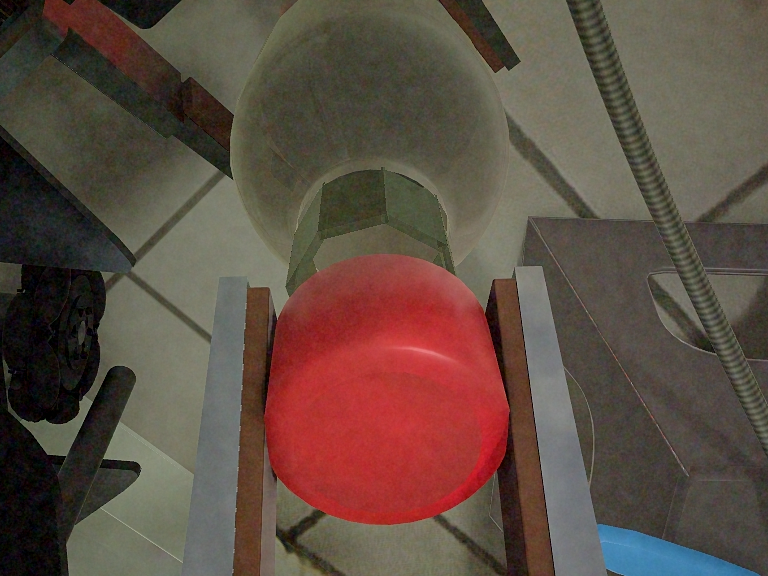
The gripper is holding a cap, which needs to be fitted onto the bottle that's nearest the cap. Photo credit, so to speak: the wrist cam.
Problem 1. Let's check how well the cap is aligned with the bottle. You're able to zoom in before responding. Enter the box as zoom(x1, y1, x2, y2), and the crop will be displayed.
zoom(180, 150, 590, 560)
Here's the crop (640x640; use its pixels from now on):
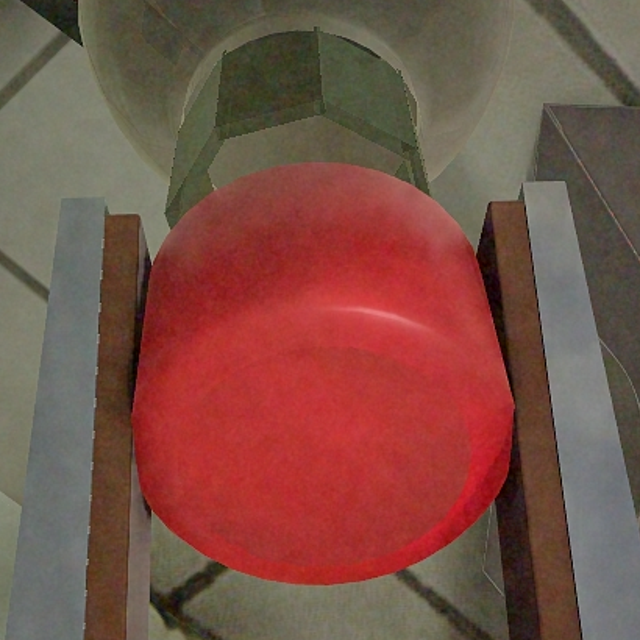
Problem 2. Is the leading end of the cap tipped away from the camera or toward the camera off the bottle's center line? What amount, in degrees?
toward, 3.9°
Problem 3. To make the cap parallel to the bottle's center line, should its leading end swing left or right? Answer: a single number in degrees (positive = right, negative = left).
+1.2
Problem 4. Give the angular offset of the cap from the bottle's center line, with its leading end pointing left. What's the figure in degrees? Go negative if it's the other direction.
+1.2
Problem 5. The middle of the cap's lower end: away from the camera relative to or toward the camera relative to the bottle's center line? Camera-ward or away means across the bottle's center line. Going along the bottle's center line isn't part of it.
away
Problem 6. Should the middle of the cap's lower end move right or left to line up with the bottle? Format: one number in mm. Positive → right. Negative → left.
-0.8
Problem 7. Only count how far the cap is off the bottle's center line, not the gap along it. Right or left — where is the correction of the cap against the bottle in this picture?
Left
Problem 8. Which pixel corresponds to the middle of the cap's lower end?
(314, 296)
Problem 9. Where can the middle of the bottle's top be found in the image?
(305, 229)
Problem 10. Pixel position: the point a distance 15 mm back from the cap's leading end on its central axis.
(320, 398)
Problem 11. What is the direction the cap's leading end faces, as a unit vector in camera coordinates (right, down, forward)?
[-0.04, -0.53, 0.85]
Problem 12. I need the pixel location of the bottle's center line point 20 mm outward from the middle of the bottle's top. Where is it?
(306, 348)
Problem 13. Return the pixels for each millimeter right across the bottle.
10.7
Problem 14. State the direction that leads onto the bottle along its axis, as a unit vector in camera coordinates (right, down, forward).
[-0.02, -0.47, 0.88]
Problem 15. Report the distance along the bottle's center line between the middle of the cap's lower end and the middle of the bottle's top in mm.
1.8 mm
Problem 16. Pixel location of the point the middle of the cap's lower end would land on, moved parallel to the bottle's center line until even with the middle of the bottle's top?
(314, 286)
